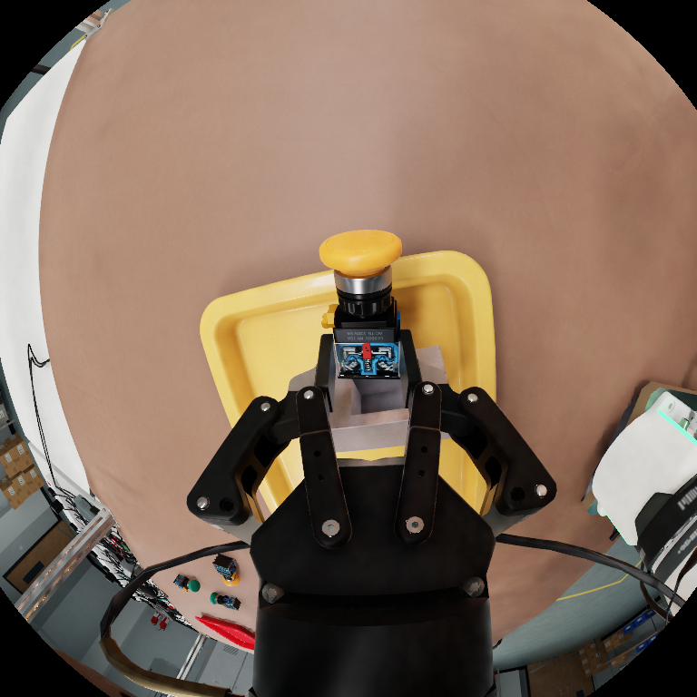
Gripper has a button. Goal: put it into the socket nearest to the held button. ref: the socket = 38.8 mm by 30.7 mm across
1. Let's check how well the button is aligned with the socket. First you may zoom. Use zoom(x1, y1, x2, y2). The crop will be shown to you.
zoom(160, 220, 470, 530)
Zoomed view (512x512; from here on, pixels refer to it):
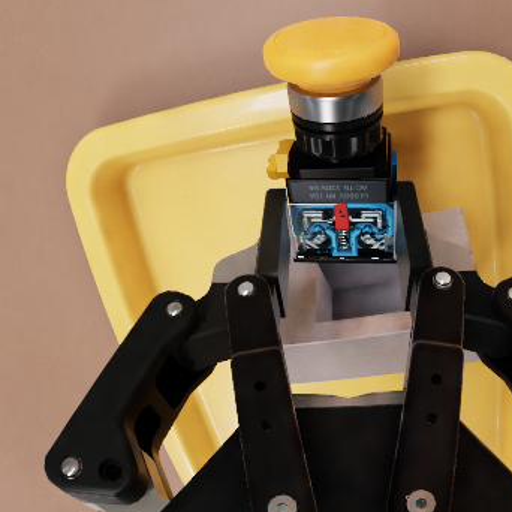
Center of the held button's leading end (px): [347, 236]
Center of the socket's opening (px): [360, 284]
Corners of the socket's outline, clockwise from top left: [315, 260], [402, 246], [410, 310], [315, 323]
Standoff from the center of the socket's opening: 30.1 mm
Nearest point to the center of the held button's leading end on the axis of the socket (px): [343, 244]
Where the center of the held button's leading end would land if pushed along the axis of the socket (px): [364, 276]
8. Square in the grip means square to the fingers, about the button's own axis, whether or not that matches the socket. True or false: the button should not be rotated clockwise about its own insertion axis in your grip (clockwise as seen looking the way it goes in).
True
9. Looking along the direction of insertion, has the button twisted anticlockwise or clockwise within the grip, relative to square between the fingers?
clockwise
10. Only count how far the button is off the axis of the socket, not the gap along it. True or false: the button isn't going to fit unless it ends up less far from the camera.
True
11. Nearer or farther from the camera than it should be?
farther
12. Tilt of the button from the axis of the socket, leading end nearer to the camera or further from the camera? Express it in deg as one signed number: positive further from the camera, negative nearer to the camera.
-8
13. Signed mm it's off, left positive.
-2.7 mm
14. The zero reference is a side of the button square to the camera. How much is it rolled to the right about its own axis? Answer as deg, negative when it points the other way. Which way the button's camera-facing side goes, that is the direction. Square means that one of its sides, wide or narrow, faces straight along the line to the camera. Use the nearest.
-7
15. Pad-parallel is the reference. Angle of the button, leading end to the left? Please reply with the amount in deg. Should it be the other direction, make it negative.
-2
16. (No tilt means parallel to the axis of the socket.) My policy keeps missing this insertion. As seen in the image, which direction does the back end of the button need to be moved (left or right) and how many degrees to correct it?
Left, 13 degrees
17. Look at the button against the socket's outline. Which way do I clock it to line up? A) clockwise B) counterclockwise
B
